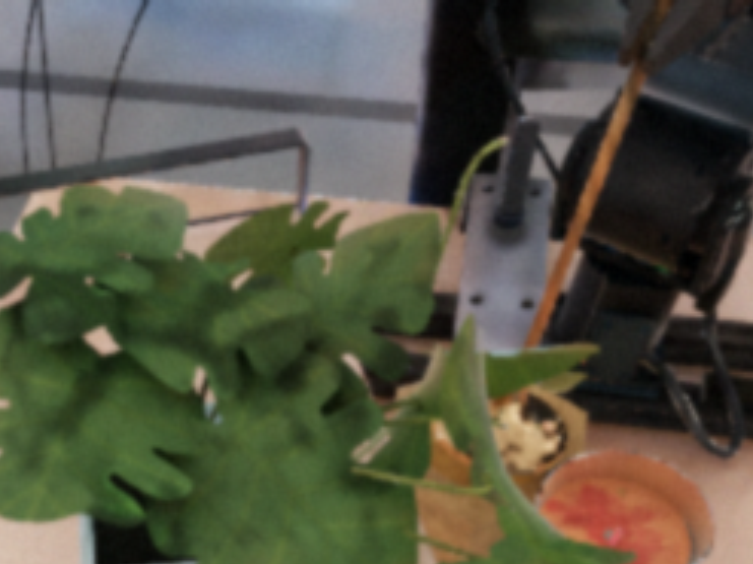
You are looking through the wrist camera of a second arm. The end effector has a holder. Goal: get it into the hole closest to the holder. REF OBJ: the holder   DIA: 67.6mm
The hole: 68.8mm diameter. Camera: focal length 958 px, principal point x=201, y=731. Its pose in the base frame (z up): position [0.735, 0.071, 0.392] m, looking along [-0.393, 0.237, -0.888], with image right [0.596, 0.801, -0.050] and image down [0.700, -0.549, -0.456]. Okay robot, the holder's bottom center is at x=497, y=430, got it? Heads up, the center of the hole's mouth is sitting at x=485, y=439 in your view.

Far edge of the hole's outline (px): x=499, y=392
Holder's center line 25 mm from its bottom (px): x=514, y=388
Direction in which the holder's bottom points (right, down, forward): [-0.07, 0.56, 0.83]
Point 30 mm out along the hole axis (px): x=498, y=394
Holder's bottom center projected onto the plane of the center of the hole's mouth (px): x=490, y=451
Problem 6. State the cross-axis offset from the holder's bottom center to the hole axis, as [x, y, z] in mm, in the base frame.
[-7.9, 4.1, 0.0]
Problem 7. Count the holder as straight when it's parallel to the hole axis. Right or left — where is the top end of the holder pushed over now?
It is pushed over to the right.
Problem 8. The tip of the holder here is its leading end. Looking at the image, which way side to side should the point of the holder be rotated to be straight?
Right
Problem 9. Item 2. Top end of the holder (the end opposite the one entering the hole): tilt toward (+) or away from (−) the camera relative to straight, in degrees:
-9°
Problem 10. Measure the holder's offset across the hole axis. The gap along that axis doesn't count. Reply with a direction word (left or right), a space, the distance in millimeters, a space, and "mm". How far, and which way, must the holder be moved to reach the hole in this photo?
left 4 mm
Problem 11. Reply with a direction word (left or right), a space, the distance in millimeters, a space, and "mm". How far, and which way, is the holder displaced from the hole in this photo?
right 4 mm
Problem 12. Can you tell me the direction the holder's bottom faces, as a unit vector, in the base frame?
[0.03, -0.17, -0.99]
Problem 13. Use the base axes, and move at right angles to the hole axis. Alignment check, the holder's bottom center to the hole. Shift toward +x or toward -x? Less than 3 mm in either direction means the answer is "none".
-x
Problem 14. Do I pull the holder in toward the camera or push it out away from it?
Push it out away from the camera, 8 mm.
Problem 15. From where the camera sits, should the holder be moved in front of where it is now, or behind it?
behind
